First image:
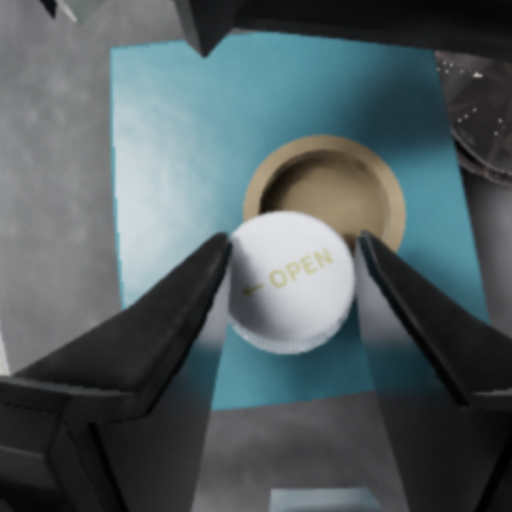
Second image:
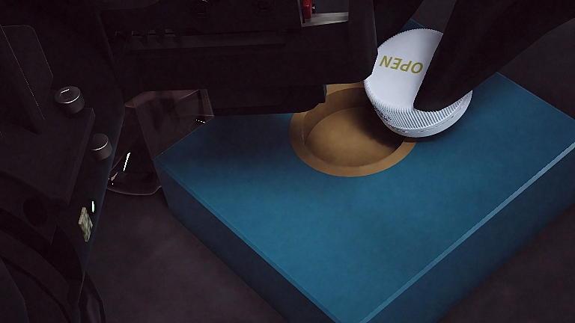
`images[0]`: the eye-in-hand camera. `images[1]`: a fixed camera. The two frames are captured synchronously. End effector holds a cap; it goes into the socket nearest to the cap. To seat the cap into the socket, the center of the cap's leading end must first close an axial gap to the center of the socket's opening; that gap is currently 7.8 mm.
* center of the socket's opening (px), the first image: (325, 213)
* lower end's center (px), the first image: (285, 292)
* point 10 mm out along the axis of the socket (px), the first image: (327, 207)
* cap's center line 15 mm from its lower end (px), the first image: (286, 273)
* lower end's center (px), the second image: (424, 95)
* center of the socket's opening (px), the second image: (354, 125)
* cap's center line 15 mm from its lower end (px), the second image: (410, 68)
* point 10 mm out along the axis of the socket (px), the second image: (351, 103)
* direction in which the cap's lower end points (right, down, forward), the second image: [0.38, 0.50, 0.78]
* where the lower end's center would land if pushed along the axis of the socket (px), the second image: (425, 113)
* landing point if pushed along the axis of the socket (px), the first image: (286, 291)
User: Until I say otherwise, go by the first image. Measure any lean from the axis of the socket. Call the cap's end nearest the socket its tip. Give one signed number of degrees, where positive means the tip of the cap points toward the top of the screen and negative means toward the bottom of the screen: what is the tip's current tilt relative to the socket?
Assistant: -16
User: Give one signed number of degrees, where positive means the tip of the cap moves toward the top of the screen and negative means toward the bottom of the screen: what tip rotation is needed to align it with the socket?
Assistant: 16
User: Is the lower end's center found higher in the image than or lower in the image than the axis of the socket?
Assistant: lower
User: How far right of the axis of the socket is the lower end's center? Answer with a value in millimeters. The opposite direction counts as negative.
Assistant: -9.5
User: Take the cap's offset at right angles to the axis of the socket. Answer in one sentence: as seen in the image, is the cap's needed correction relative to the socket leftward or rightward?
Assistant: Its needed correction is rightward.
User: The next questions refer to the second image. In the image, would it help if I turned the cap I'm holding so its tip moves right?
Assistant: No
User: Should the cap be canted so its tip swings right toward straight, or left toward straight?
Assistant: Left
